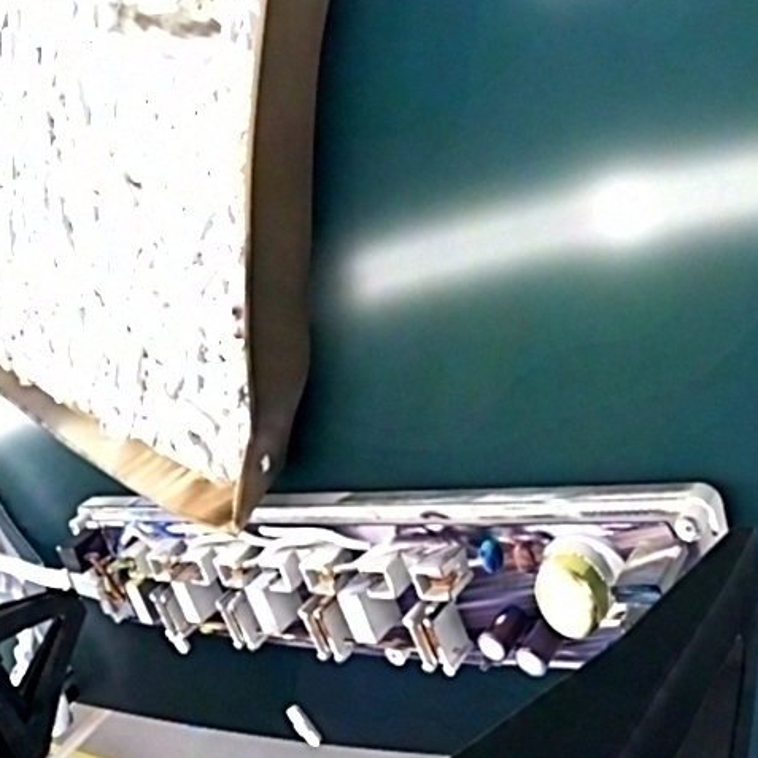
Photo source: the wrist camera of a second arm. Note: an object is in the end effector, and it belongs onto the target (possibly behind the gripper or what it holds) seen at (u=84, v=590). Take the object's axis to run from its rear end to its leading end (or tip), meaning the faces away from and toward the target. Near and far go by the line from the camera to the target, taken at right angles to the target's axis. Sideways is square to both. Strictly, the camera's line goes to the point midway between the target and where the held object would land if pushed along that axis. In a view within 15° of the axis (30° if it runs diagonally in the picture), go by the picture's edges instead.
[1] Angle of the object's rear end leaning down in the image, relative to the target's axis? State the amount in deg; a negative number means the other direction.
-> -1

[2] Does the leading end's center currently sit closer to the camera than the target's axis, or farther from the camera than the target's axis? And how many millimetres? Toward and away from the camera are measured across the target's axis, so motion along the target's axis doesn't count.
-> Unclear from this view: probably between 3.0 mm closer and 7.0 mm farther. I'd look again from closer, or from another side.
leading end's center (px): (73, 588)
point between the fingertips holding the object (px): (76, 598)
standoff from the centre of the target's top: 4.5 mm
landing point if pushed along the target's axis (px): (79, 583)
